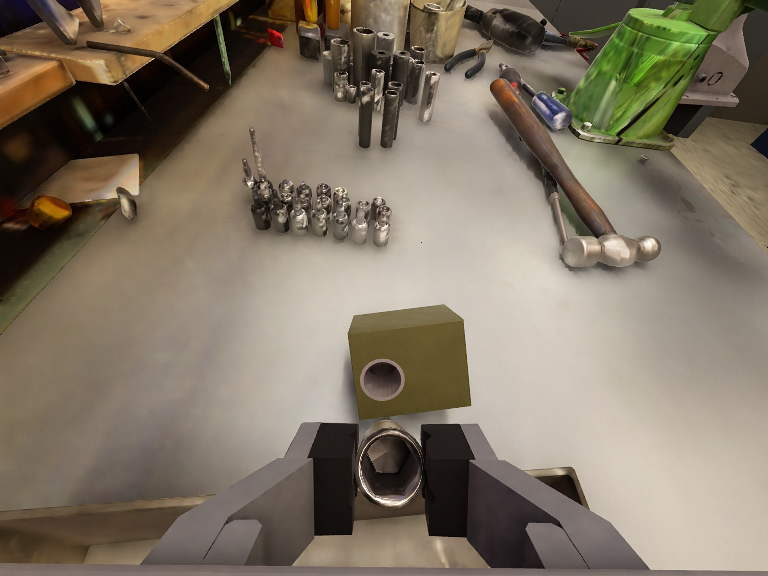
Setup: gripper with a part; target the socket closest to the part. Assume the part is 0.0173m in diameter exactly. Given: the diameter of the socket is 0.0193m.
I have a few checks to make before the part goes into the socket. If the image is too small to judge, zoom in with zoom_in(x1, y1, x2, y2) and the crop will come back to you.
zoom_in(250, 276, 550, 576)
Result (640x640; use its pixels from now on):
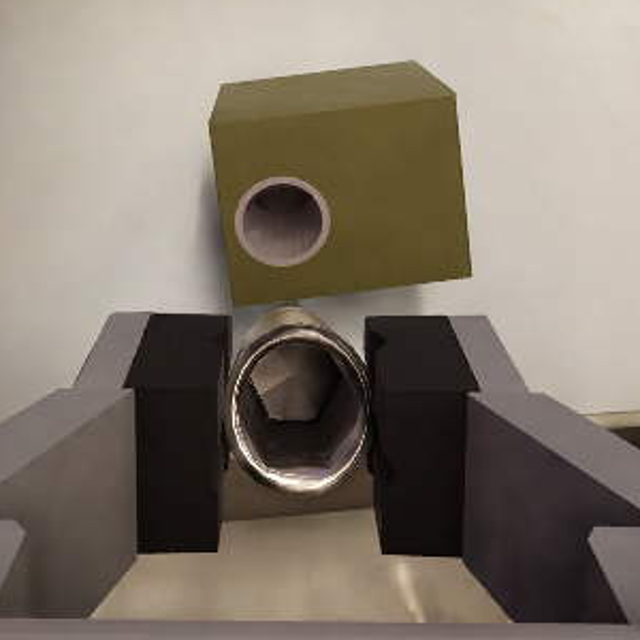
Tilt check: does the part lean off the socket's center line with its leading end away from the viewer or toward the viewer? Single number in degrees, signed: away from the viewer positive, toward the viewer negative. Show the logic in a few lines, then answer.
Leading end at (289, 357)
30 mm back along its center line: (293, 381)
If it were straight, that would be at (295, 493)
The difference has a component of 93.4 px toward the viewer
At about 6.71 px/mm, that's 93.4 / 6.71 = 13.9 mm
Its rear end leans asin(13.9 / 30) = 28° that way, so its leading end points away from the viewer
Answer: 28
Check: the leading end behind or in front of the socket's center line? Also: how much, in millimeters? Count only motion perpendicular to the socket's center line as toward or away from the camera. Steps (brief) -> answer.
Leading end at (289, 357), socket at (282, 221)
Gap along the axis ≈ 41.4 mm
Pushed straight in, it lands at (283, 252)
Its miss has a component of 31.1 px away from the viewer
Scale that way ≈ 3.95 px/mm
Offset = 31.1 / 3.95 = 7.9 mm
Answer: Behind, 7.9 mm
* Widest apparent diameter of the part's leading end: 105 px
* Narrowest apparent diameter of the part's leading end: 96 px
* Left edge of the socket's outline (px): (242, 224)
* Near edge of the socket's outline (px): (280, 182)
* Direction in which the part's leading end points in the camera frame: [-0.02, 0.36, 0.93]
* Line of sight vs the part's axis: 6 deg
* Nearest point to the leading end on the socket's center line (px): (287, 316)
